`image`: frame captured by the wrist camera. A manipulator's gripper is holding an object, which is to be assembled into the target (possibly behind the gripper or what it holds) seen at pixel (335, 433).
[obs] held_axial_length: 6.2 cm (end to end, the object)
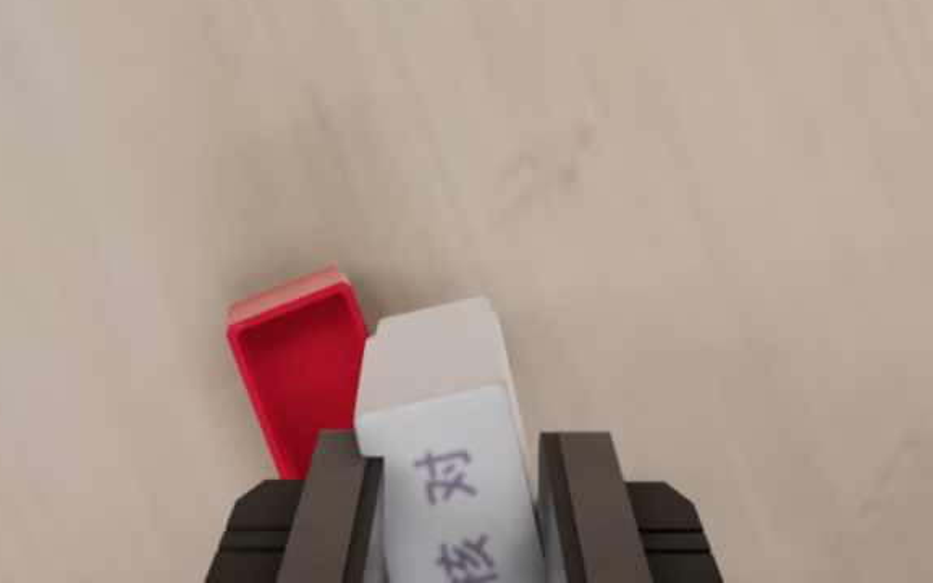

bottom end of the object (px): (461, 435)
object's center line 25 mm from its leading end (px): (463, 480)
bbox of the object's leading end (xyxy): [376, 294, 545, 576]
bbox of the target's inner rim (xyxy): [232, 288, 436, 579]
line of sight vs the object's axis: 12 degrees
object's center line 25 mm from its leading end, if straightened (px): (490, 481)
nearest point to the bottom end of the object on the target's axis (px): (337, 440)

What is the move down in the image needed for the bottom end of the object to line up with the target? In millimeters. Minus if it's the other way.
0.2

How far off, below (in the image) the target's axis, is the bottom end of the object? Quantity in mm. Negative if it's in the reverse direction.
-0.2

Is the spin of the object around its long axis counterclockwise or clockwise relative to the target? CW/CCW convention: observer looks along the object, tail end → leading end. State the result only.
clockwise

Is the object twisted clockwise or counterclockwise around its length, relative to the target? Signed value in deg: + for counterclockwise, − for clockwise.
-8

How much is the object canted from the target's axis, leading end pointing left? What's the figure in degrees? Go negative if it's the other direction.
-7

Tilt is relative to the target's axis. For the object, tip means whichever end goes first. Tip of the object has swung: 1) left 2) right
2
